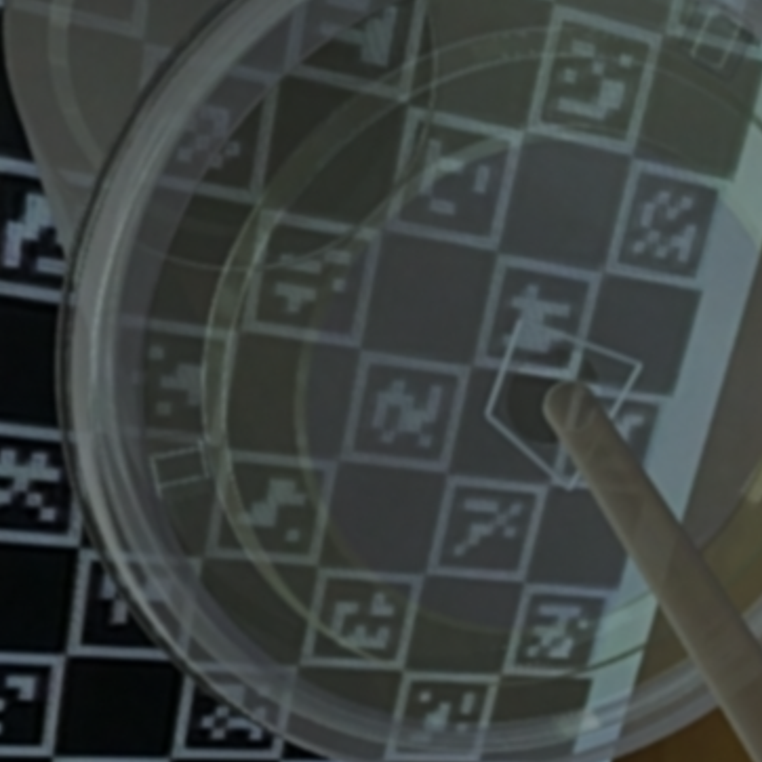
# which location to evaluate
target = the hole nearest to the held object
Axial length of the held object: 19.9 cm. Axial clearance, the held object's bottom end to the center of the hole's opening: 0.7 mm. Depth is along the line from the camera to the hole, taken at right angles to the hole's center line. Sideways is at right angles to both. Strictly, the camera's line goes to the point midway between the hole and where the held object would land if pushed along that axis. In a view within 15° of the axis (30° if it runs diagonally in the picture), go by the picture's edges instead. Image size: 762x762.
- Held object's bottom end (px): (570, 406)
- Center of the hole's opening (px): (567, 404)
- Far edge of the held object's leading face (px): (588, 425)
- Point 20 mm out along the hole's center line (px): (643, 482)
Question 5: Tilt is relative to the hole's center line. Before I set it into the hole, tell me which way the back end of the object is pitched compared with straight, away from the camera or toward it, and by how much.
Toward the camera by 8.4°
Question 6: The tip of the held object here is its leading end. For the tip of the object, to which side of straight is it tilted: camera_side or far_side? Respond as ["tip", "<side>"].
["tip", "far_side"]
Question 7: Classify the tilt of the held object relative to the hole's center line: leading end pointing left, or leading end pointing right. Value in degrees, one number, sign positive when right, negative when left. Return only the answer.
5.2
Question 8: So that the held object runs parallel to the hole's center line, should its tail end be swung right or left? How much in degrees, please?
Right, 5.2°
